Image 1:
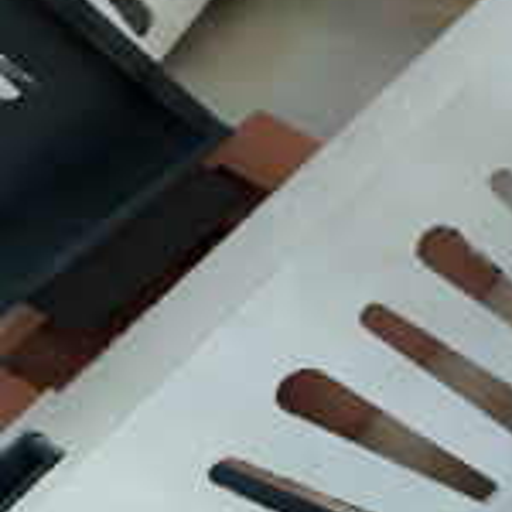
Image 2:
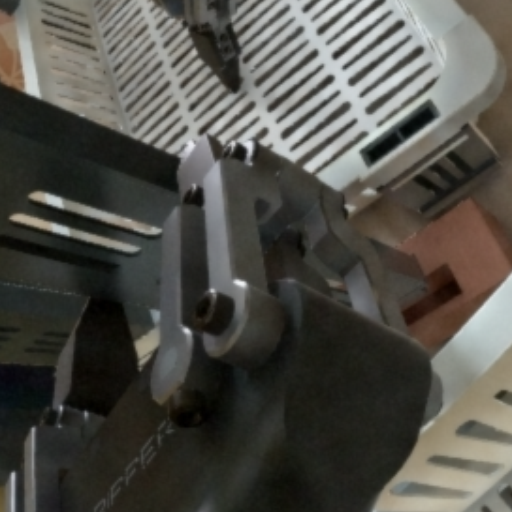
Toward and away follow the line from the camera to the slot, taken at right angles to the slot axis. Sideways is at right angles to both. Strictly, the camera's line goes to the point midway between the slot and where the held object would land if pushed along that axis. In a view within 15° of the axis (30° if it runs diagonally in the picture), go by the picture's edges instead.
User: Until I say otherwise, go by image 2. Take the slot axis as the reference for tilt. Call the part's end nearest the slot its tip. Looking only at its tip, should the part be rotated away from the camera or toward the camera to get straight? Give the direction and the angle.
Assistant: Away from the camera, 5°
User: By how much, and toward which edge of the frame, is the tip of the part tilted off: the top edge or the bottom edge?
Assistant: 2° toward the bottom edge
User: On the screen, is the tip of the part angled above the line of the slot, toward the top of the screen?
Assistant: No
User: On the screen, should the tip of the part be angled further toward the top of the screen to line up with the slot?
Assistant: Yes
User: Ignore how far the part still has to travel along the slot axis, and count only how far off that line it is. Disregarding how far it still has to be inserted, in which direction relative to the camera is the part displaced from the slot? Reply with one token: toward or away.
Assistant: away
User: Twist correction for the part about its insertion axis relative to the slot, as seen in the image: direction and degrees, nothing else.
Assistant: counterclockwise 2°
